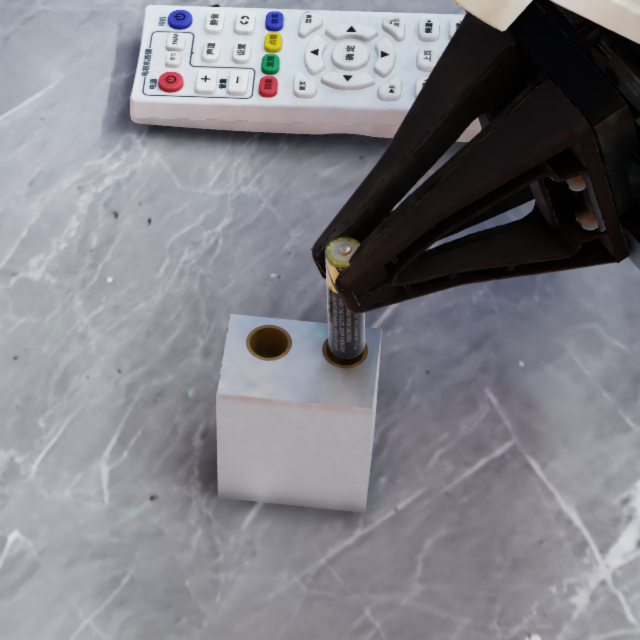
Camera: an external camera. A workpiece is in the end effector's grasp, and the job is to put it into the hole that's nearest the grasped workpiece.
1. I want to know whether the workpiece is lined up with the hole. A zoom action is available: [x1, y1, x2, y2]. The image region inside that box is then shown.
[290, 290, 390, 390]
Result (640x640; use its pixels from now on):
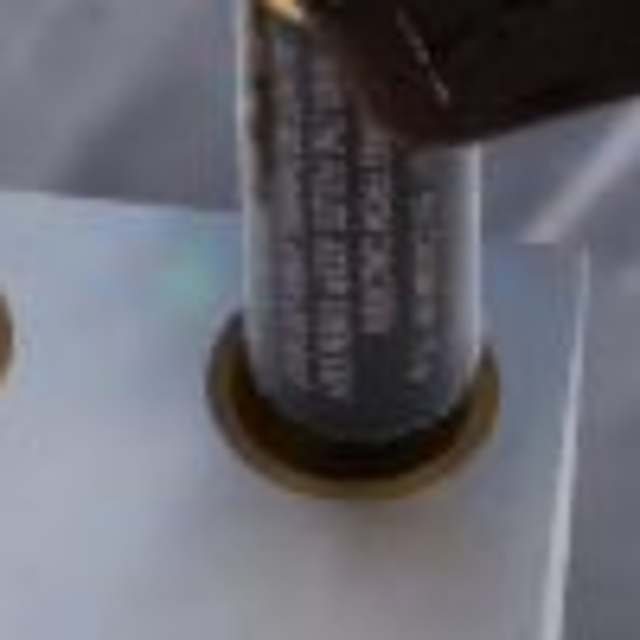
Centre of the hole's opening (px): (352, 385)
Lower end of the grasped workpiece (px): (364, 353)
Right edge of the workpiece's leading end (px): (481, 356)
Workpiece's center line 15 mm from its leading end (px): (359, 151)
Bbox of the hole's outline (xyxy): [229, 288, 476, 482]
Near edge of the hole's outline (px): (347, 483)
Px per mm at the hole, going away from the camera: 17.8
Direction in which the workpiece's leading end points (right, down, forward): [0.03, 0.59, 0.81]
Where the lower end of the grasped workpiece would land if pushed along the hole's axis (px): (362, 387)
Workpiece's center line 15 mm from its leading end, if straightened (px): (376, 139)

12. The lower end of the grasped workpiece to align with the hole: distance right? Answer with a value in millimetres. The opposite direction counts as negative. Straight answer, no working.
-0.4

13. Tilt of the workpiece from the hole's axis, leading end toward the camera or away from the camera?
Away

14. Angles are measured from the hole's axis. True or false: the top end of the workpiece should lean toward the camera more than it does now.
False

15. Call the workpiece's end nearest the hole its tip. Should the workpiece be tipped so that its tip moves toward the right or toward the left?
Its tip should move toward the left.

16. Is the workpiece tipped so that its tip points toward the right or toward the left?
Its tip points toward the right.
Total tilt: 4°
